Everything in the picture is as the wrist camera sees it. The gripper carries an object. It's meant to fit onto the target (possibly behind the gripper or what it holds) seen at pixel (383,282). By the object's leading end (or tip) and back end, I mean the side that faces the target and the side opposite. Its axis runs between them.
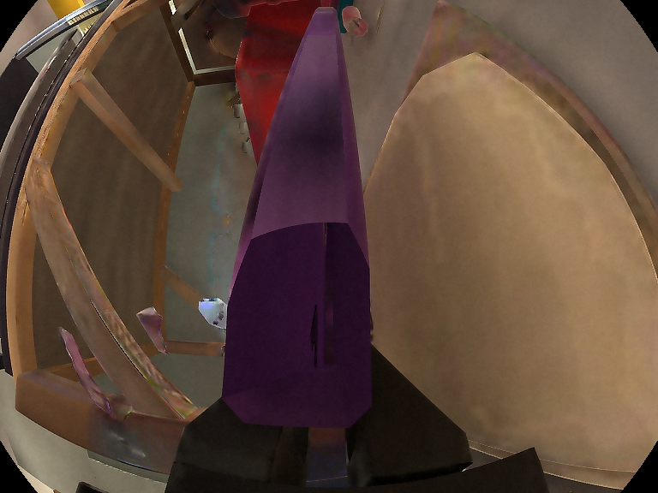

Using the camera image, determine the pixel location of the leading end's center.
(336, 236)

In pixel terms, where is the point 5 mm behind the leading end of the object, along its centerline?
(327, 236)

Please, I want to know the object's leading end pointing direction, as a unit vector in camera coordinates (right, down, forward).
[1.00, 0.00, -0.01]

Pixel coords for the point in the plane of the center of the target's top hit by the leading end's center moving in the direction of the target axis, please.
(371, 236)

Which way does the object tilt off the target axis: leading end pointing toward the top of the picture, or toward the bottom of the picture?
down

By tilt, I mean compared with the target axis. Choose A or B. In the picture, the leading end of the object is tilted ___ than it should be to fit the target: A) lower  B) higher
A

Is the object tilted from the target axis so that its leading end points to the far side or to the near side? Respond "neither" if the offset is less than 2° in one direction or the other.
near side

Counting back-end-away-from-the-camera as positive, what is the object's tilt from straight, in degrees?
8 degrees

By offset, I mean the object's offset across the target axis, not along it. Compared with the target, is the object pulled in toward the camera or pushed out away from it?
Pushed out

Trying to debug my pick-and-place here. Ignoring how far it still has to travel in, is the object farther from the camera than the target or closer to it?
Farther
